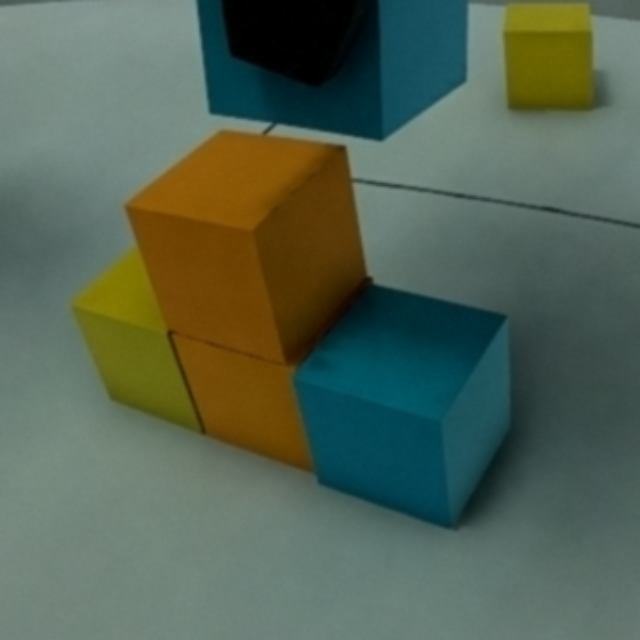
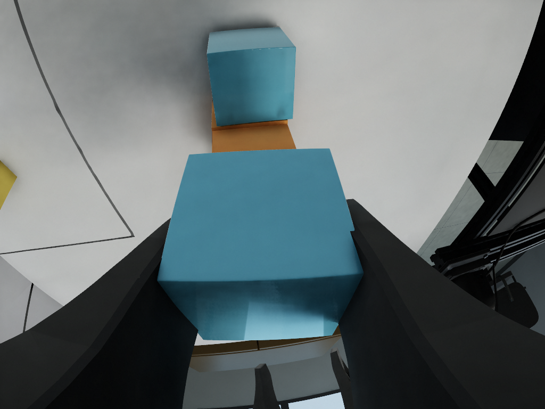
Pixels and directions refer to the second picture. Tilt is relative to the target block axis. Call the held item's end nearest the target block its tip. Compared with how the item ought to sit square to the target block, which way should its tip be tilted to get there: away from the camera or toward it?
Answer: Toward it

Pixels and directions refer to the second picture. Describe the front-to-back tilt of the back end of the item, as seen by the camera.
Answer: Leaning toward the camera

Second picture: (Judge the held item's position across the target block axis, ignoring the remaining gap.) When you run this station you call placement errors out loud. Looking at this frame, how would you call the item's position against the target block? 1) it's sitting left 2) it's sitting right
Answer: 1

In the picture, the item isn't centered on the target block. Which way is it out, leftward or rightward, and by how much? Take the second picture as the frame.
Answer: Leftward, 6 mm

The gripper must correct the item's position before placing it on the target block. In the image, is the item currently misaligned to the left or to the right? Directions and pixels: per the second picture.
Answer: To the left

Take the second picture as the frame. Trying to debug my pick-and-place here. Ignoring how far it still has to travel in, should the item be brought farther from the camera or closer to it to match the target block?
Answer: Closer

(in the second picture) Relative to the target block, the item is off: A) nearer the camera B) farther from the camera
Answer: B

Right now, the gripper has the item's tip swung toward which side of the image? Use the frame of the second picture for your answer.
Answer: Right
